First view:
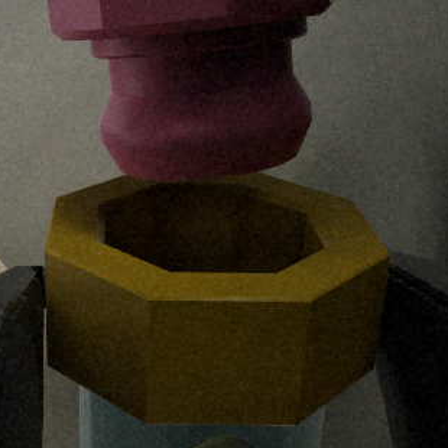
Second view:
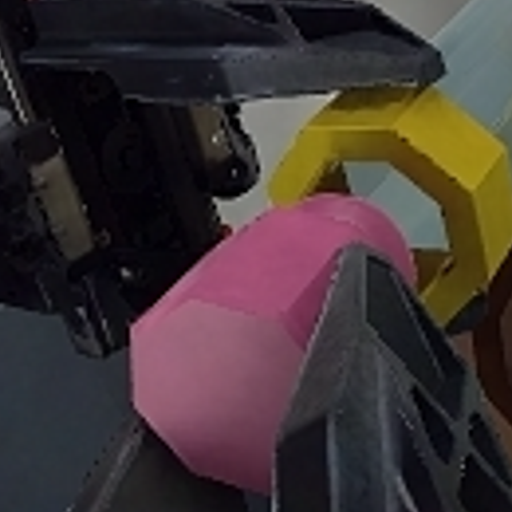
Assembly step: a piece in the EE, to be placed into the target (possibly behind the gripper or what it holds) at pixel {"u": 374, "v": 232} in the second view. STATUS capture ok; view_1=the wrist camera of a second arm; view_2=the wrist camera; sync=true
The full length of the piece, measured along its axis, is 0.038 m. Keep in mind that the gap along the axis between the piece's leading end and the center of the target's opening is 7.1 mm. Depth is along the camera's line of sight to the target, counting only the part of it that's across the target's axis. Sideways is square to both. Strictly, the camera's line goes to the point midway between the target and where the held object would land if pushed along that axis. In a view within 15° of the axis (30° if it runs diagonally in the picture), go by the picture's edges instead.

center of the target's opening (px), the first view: (210, 222)
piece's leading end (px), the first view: (207, 161)
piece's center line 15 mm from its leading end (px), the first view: (195, 15)
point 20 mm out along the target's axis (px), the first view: (221, 37)
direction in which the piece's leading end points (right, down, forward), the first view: [0.11, 0.96, 0.25]
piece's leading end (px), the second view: (351, 254)
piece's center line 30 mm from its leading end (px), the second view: (262, 364)
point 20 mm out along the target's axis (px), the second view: (309, 310)
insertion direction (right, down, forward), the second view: [0.40, -0.56, 0.72]
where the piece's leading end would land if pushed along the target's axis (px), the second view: (372, 228)
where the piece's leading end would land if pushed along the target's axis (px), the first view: (204, 223)
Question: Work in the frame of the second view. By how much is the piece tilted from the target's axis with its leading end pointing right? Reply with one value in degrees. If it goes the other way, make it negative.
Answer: -1
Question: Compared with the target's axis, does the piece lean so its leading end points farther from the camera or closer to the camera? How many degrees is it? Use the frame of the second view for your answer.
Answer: farther, 11°
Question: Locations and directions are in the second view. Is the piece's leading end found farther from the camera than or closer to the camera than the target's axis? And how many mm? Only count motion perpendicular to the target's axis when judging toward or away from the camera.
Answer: closer, 0.4 mm
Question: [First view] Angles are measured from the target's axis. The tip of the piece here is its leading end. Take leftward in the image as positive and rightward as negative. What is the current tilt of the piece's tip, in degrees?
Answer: -8°
